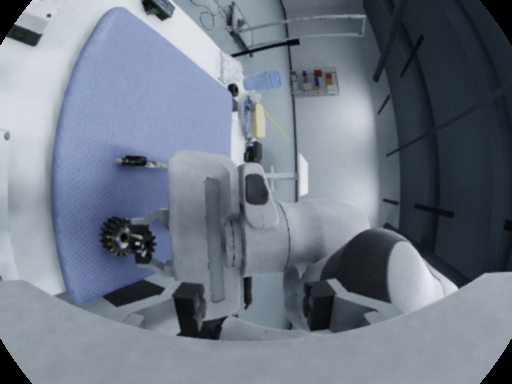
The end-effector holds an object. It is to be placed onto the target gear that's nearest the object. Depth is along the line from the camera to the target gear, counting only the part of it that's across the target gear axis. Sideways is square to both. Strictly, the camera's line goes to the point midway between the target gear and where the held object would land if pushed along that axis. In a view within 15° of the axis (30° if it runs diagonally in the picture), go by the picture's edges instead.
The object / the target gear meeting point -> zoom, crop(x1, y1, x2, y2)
crop(80, 180, 180, 280)
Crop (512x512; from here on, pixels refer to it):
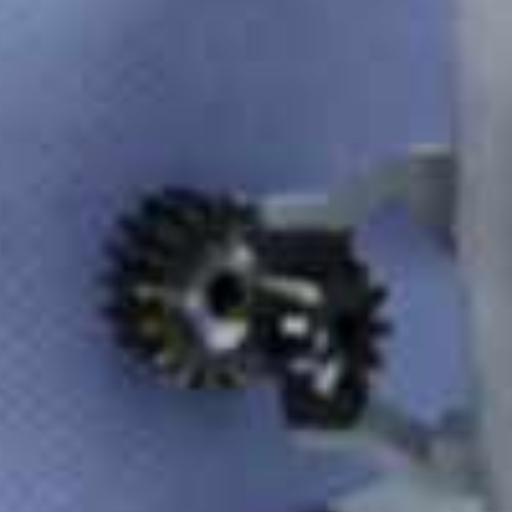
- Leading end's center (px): (275, 313)
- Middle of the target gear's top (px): (228, 296)
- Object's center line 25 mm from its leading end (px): (347, 328)
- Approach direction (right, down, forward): [-0.94, 0.00, 0.33]
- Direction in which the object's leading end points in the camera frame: [-0.96, 0.01, 0.27]
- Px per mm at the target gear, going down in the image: 4.0
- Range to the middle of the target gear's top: 27.6 cm
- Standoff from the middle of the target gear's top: 23.5 mm
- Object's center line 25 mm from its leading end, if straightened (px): (342, 331)
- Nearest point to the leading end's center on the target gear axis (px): (282, 311)
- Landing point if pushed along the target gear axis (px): (222, 298)
